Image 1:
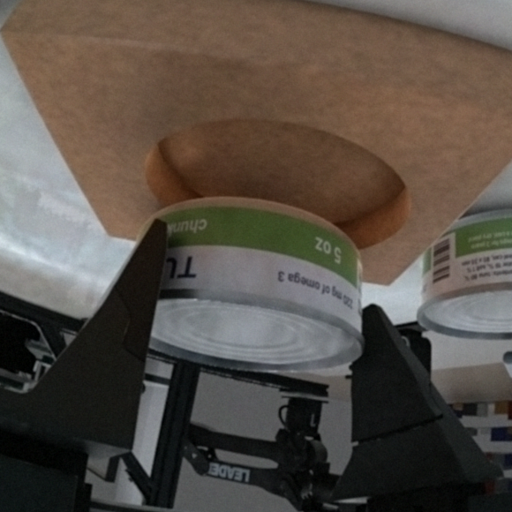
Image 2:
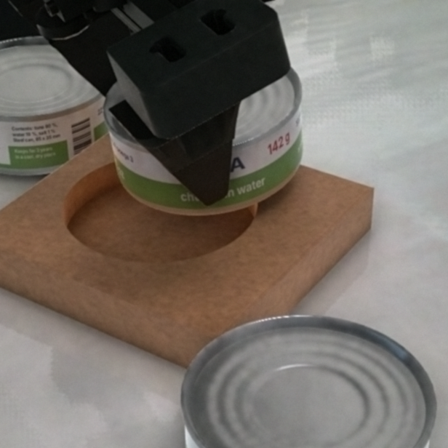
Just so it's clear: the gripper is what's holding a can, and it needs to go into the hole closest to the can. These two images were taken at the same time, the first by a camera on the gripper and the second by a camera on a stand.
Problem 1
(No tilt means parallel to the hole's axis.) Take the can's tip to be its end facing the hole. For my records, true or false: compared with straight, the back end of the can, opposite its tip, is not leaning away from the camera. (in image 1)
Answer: True
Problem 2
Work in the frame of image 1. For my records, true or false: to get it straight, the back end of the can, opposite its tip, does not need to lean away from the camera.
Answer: False
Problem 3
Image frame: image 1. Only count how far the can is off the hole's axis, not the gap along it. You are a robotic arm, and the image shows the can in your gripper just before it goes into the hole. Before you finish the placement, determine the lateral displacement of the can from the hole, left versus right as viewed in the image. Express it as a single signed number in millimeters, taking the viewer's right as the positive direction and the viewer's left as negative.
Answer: -5 mm
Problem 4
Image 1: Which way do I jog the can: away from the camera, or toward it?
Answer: toward
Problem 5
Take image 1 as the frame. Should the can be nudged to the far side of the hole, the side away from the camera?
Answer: No
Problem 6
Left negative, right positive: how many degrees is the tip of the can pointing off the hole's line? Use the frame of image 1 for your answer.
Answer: -2.9°
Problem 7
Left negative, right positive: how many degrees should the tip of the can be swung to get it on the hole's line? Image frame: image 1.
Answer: 2.9°
